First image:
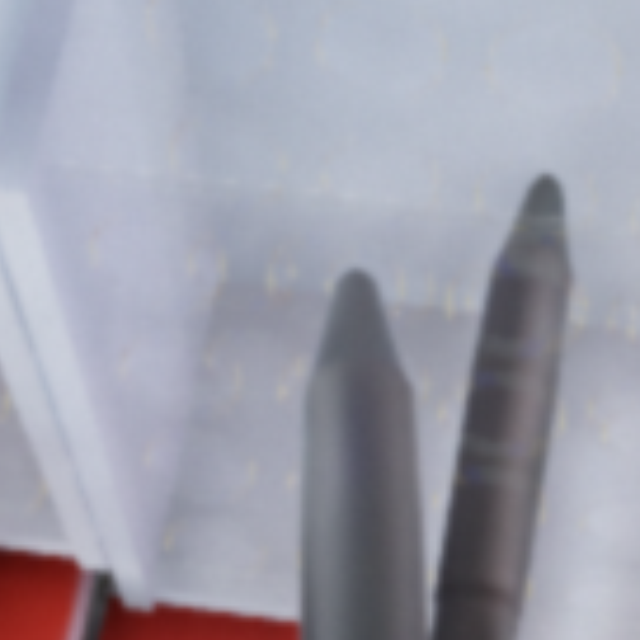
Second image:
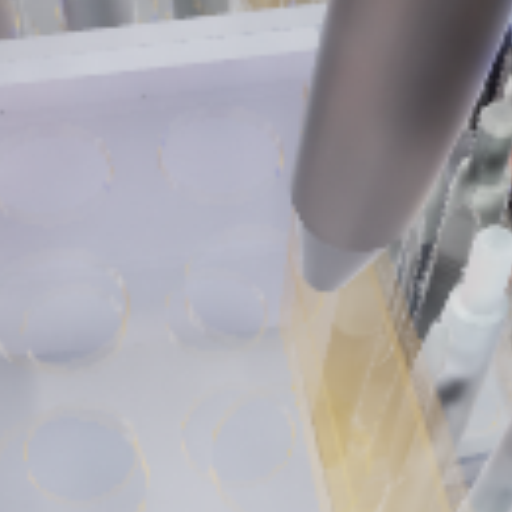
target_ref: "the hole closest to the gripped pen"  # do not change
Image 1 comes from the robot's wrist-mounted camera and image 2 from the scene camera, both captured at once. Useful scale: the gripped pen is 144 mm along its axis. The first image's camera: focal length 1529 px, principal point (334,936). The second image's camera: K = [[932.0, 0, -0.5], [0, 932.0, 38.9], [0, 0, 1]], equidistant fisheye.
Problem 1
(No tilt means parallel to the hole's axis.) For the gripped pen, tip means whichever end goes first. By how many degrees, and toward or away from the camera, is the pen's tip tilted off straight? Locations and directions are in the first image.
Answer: 3 degrees, away from the camera.
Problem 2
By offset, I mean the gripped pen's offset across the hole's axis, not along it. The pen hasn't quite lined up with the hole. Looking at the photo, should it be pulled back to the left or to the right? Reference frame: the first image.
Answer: It should be pulled back to the left.
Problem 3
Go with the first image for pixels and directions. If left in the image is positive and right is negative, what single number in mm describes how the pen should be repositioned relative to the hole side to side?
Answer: +1.7 mm
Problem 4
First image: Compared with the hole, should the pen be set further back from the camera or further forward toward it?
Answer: Further back
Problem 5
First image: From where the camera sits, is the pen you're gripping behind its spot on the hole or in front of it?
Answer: In front
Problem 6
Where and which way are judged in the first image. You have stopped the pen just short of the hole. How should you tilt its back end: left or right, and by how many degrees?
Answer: Left, 10°
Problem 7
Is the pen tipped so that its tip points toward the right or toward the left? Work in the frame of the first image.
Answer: Its tip points toward the left.
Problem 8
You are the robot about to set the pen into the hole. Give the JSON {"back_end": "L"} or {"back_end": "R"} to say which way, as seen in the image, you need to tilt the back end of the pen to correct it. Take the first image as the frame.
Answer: {"back_end": "L"}
